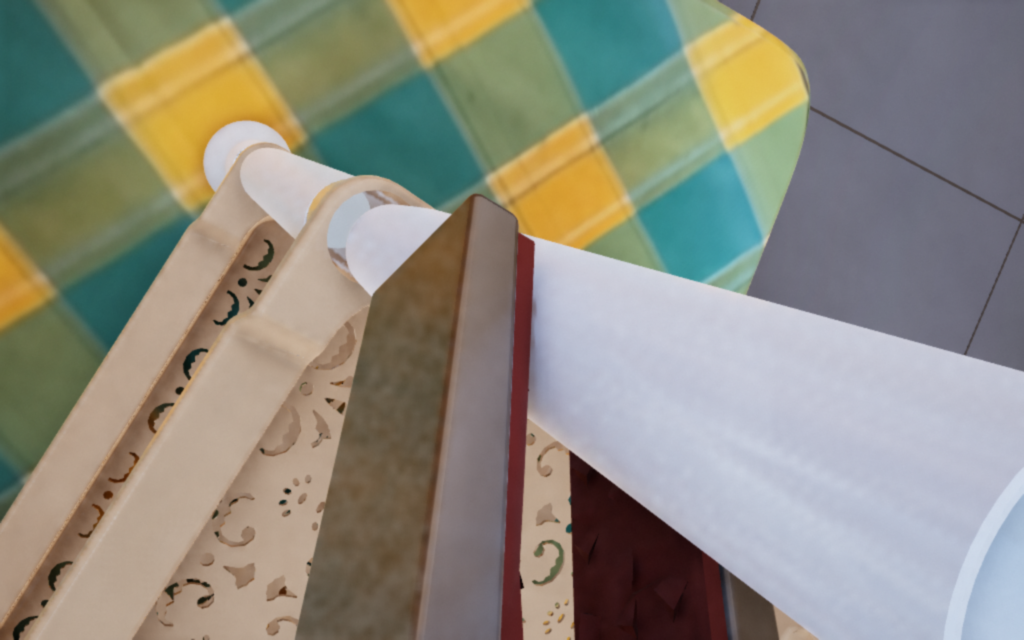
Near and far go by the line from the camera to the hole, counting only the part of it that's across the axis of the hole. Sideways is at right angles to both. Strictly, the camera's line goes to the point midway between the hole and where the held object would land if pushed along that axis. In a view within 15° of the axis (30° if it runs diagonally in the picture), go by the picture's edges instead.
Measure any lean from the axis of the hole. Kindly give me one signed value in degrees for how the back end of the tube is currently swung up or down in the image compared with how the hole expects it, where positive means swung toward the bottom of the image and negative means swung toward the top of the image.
-1.5°
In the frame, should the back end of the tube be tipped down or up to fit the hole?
down
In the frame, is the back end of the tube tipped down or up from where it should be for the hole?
up
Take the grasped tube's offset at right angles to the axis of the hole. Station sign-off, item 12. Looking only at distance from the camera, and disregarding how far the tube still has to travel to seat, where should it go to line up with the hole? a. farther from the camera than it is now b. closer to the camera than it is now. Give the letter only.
b
